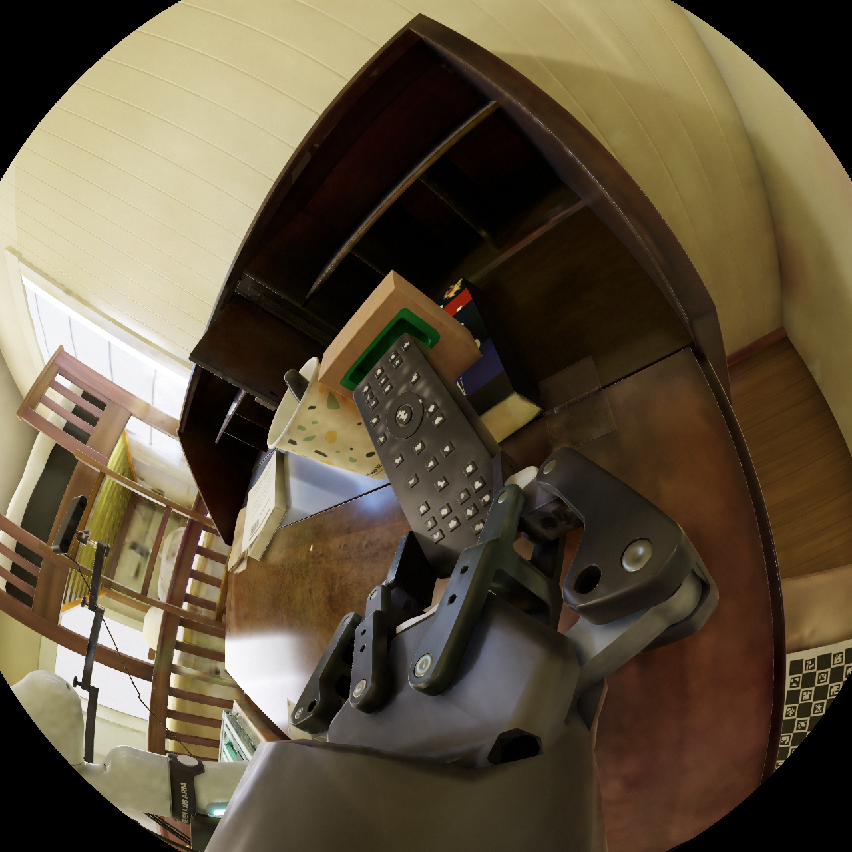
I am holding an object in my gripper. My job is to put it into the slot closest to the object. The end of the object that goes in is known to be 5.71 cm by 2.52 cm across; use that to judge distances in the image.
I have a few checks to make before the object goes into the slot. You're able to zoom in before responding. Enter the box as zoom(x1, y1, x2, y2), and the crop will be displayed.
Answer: zoom(220, 300, 520, 600)
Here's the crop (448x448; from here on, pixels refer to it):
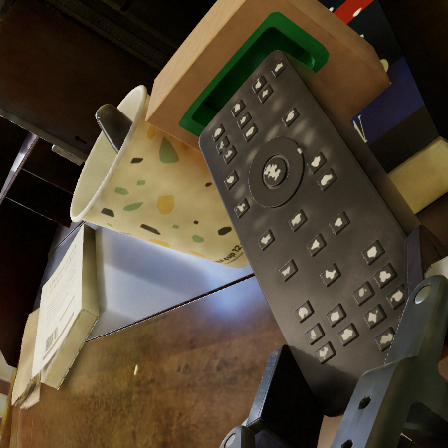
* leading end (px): [252, 101]
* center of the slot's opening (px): [251, 89]
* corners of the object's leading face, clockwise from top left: [273, 47], [308, 68], [234, 149], [197, 135]
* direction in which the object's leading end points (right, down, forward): [-0.42, -0.73, 0.55]
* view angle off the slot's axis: 32°
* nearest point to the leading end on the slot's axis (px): [252, 101]
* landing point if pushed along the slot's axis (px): [251, 89]
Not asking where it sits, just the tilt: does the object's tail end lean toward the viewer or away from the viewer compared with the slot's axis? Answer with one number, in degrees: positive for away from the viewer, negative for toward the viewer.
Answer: 9
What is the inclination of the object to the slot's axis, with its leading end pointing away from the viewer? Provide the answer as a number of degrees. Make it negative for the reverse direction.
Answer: -9
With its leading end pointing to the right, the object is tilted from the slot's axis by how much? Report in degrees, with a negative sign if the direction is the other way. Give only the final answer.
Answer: -18
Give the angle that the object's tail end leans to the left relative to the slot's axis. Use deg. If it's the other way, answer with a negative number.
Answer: -18
